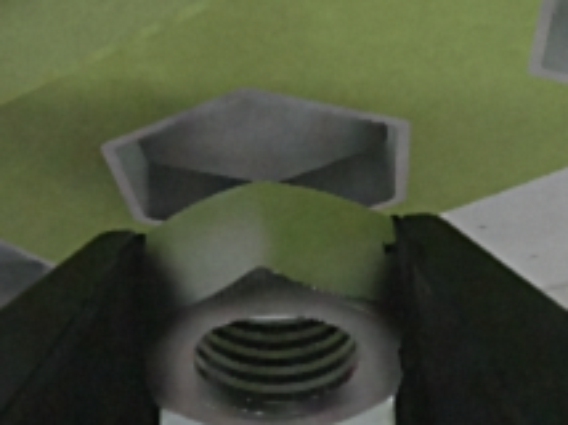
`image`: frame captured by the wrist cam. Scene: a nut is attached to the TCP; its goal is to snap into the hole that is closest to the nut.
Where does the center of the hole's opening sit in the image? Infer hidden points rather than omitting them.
(262,176)
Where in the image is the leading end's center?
(271,267)
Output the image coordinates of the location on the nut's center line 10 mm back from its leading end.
(274,353)
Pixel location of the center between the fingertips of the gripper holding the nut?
(272,291)
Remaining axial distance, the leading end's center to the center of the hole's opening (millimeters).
11.4 mm
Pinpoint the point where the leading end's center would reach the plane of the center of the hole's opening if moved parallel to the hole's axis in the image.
(265,162)
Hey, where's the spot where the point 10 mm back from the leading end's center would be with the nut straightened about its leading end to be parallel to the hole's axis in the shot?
(277,367)
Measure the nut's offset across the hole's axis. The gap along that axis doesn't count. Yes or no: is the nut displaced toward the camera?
Yes
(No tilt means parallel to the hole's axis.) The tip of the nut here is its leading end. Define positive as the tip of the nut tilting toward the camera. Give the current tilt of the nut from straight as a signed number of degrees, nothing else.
-17
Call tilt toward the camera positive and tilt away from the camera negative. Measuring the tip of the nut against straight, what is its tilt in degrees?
-17°
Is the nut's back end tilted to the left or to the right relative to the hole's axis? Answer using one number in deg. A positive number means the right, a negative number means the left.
-1
